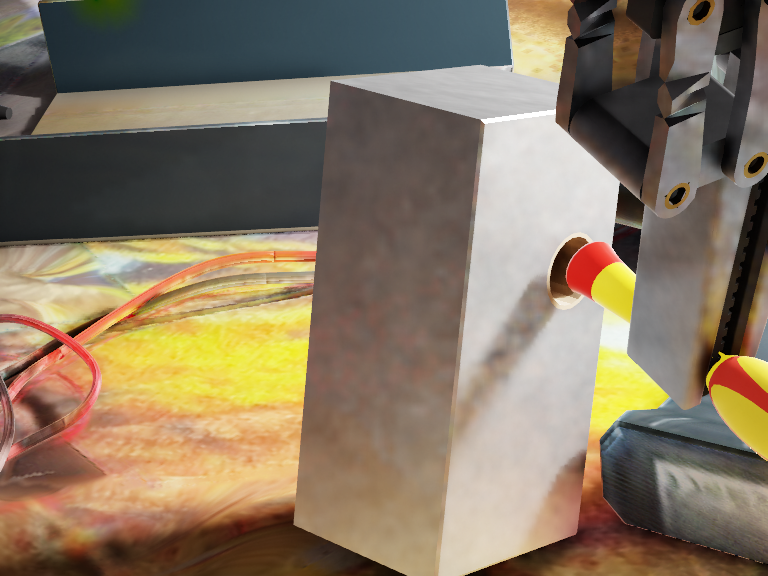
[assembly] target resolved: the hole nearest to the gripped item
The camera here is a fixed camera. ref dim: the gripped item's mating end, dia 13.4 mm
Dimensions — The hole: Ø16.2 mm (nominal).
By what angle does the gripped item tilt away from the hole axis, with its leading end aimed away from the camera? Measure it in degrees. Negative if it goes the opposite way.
6
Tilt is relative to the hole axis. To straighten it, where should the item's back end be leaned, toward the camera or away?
It should be leaned away from the camera.
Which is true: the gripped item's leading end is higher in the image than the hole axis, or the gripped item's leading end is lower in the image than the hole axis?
Higher
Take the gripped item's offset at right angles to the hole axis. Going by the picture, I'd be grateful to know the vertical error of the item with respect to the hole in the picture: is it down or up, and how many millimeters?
Up, 3 mm
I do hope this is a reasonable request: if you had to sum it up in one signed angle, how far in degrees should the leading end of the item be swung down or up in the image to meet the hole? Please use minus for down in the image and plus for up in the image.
-17°
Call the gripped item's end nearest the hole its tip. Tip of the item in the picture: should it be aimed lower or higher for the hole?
lower
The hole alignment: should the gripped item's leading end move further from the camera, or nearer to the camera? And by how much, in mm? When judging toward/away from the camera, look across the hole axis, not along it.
Further, 2 mm
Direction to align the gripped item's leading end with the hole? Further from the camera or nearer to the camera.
Further
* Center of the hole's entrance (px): [571, 271]
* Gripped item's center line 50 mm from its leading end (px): [729, 378]
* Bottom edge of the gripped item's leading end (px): [571, 287]
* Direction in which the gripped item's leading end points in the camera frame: [-0.56, -0.50, 0.66]
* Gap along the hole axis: 5 mm
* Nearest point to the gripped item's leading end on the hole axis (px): [587, 276]
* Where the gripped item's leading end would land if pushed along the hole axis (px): [569, 258]
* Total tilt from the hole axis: 18°
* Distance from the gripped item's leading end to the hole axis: 3 mm
